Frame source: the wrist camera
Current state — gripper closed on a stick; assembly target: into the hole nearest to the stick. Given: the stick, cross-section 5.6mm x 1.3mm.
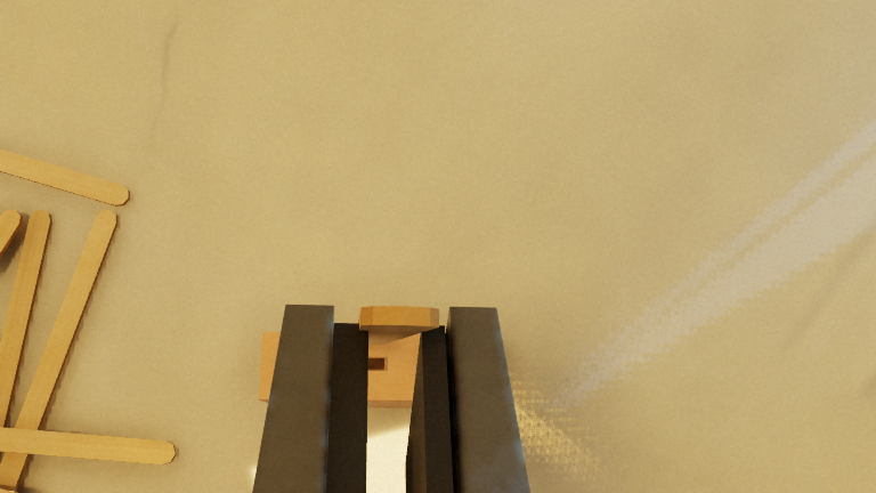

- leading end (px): (368, 341)
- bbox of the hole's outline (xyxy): [352, 357, 384, 369]
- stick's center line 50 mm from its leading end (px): (373, 337)
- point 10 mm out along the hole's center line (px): (362, 358)
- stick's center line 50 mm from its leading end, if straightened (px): (331, 304)
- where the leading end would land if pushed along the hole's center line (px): (369, 343)
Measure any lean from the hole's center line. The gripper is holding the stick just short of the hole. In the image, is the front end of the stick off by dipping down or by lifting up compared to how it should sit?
up
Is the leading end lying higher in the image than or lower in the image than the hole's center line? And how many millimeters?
higher, 4.5 mm
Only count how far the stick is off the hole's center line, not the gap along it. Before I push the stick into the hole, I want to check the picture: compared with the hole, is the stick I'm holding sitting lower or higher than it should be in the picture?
higher
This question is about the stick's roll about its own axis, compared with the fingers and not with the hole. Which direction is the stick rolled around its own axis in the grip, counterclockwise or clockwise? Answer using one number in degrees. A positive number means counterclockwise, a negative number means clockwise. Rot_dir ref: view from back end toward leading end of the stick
0
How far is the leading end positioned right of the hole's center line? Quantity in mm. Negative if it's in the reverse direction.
0.1
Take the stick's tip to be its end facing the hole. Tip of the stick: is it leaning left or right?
Left.
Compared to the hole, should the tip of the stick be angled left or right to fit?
Right.
